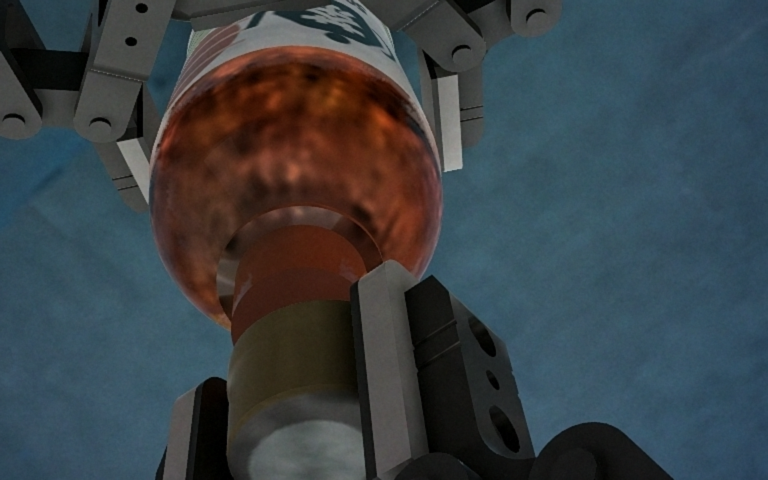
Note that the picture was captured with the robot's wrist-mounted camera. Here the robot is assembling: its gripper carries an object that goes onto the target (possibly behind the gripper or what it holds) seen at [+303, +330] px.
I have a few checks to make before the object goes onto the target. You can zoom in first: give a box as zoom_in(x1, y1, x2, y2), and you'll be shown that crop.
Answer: zoom_in(100, 100, 480, 480)
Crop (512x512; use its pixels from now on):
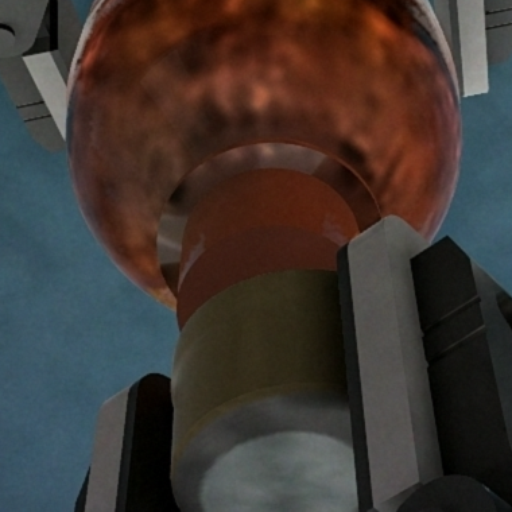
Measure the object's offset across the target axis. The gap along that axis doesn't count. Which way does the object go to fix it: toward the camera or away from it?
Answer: Away from the camera, 1.7 mm.
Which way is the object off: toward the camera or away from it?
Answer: Toward the camera, 1.7 mm.
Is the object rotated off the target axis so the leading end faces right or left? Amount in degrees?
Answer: right, 2°
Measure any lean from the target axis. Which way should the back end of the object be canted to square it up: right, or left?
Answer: It should be canted right.
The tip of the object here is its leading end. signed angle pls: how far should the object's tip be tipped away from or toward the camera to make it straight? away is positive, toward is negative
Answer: +12°
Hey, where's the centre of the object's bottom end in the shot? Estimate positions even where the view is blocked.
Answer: [304, 364]
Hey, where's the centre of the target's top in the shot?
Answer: [274, 310]
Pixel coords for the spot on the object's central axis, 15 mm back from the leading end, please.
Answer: [307, 465]
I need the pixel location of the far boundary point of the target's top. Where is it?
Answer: [279, 391]
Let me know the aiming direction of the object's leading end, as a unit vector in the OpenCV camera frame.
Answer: [-0.07, -0.62, 0.78]
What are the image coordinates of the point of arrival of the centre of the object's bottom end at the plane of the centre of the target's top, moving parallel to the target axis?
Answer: [299, 297]
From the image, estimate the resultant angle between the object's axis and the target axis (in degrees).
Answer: 12°
